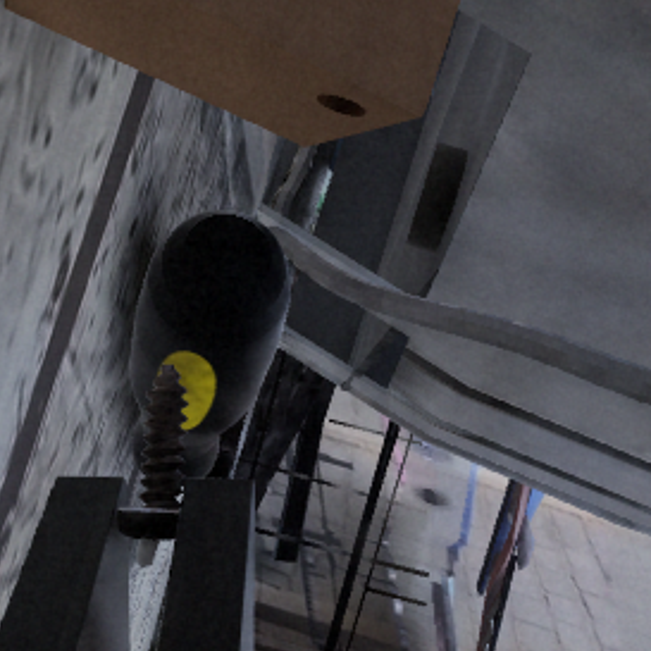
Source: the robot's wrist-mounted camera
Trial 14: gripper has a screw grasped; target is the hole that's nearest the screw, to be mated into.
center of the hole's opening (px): [341, 105]
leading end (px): [167, 364]
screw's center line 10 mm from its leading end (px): [161, 467]
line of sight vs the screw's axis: 84°
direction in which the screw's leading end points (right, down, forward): [0.05, -0.98, 0.18]
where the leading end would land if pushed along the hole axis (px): [262, 86]
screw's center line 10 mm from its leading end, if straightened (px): [134, 462]

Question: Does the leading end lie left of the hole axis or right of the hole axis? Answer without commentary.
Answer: left

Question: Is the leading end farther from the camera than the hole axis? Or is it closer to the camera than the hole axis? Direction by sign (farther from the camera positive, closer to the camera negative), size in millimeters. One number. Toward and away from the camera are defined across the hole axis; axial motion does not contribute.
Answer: 2.4

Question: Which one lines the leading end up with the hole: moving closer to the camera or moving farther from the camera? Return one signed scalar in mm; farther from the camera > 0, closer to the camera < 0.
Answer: -2.4

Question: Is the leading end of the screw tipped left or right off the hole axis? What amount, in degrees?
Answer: 15° left

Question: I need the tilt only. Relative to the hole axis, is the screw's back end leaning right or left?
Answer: right

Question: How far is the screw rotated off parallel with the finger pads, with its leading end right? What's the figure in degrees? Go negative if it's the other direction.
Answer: 1
